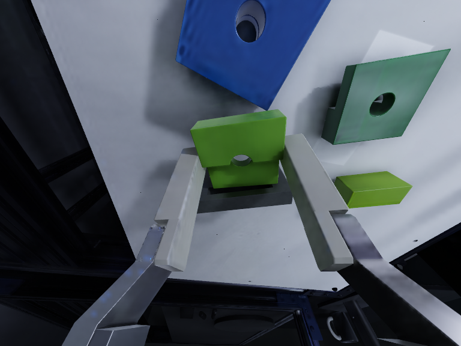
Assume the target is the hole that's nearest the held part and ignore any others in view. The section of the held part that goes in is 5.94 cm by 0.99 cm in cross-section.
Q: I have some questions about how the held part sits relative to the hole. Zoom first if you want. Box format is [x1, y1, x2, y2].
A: [190, 100, 320, 230]
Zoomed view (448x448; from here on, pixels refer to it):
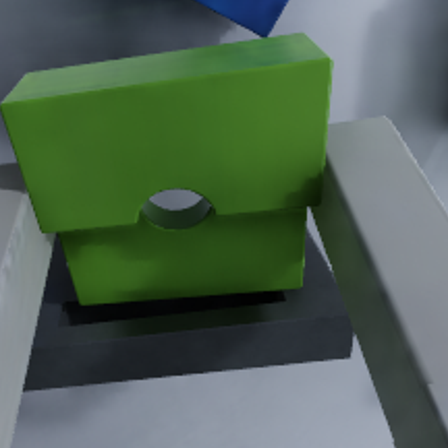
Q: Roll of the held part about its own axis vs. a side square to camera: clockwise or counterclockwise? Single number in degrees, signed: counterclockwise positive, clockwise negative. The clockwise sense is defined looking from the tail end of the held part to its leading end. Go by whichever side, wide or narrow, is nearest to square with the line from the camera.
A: -3
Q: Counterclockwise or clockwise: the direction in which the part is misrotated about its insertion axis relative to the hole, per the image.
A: clockwise
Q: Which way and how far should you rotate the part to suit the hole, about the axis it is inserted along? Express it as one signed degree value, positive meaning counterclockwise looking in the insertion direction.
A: +3°
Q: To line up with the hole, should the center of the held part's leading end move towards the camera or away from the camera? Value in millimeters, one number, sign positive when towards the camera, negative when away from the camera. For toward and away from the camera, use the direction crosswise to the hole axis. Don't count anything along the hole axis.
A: 4.2
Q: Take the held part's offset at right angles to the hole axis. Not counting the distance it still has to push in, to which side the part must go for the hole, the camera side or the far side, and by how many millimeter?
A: To the camera side, 4.2 mm.
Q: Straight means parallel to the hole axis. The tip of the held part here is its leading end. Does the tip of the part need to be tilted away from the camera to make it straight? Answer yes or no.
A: no
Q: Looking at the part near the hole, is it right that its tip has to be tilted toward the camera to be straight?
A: Yes
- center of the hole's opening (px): (168, 301)
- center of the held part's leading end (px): (187, 285)
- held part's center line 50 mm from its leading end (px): (165, 108)
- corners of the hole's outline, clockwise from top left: (62, 302), (276, 276), (286, 301), (57, 327)
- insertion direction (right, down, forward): [0.15, 0.82, 0.55]
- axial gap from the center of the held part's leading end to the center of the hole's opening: 1.4 mm
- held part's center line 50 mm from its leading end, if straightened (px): (164, 105)
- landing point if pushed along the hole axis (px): (187, 289)
